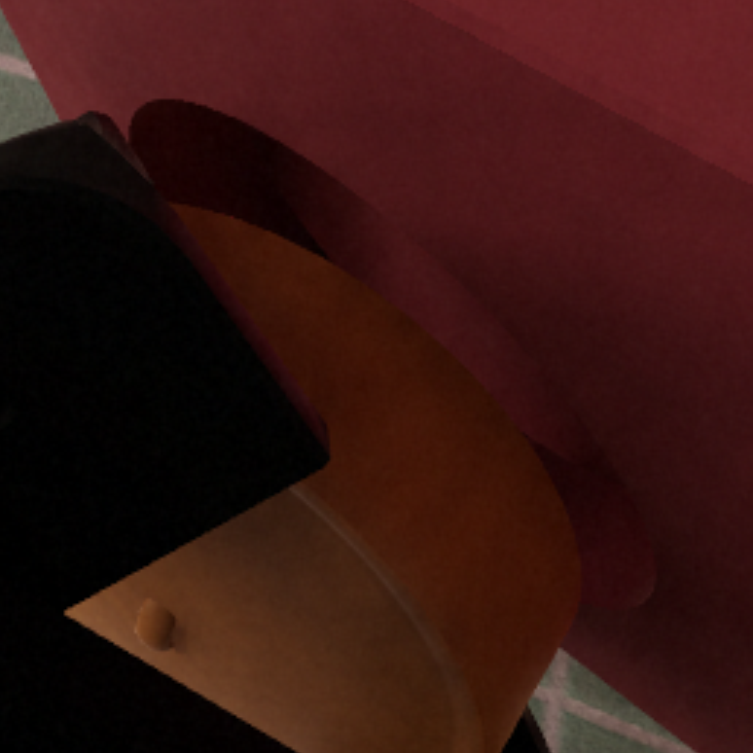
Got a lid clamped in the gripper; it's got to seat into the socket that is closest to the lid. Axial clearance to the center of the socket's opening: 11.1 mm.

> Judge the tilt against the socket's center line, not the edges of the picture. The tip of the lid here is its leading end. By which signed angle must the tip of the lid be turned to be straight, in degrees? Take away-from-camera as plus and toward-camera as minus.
-16°

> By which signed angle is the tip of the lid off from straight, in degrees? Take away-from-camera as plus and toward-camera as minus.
+16°

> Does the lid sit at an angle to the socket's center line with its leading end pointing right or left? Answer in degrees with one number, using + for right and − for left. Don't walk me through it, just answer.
-6

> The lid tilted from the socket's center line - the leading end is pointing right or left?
Left

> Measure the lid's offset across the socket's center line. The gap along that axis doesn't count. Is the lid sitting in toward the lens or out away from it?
out

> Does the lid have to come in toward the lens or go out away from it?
in

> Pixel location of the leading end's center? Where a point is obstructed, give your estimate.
(291, 448)

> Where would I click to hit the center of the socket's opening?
(373, 361)

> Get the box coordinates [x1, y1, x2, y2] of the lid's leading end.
[37, 199, 582, 668]

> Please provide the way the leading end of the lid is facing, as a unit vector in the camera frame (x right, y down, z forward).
[0.52, -0.59, 0.62]

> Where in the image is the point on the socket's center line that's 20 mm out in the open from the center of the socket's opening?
(230, 513)

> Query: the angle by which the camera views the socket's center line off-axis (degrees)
74°

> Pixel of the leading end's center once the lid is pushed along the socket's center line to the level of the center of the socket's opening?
(367, 367)
